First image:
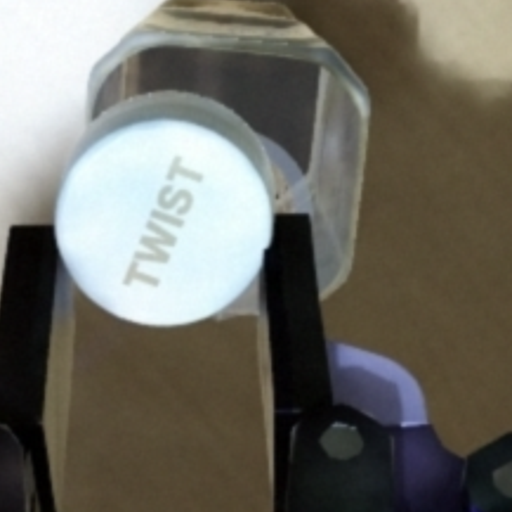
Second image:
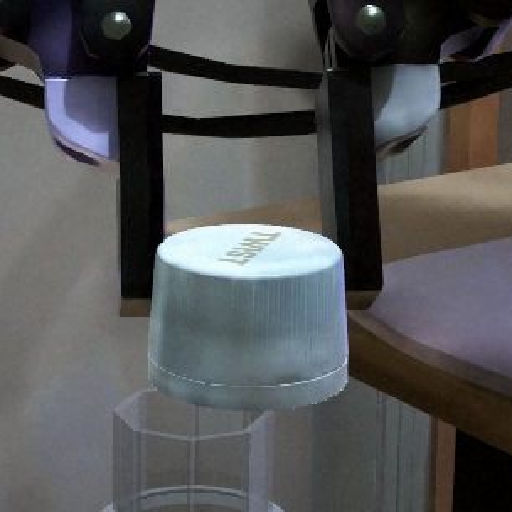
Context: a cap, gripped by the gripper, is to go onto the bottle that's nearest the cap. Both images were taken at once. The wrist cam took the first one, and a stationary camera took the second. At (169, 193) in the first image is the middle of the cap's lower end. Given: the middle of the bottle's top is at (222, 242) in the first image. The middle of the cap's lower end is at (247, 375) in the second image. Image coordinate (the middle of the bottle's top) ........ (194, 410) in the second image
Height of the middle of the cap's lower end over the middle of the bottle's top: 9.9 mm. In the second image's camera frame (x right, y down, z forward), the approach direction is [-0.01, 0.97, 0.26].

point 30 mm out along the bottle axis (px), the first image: (224, 296)
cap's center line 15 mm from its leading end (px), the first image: (165, 215)
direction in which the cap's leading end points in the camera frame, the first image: [-0.05, -0.20, 0.98]
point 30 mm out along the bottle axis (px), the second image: (195, 238)
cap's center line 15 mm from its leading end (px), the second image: (249, 287)
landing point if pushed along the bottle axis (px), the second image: (246, 433)
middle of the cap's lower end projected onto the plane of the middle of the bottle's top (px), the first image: (171, 180)
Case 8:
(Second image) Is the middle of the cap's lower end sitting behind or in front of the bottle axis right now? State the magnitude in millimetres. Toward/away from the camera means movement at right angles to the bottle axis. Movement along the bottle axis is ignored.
10.0 mm in front
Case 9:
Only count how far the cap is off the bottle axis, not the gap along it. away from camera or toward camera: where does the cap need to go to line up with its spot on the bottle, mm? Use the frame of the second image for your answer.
away from camera, 10.0 mm
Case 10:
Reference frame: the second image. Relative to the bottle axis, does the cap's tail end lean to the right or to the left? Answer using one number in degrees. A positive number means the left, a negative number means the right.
0
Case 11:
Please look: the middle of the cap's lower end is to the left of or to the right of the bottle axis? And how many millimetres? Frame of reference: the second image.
8.7 mm right
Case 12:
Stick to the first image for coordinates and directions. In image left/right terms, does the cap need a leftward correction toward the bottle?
No
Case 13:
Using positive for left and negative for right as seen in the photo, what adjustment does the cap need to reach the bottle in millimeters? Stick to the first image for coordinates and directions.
-8.1 mm
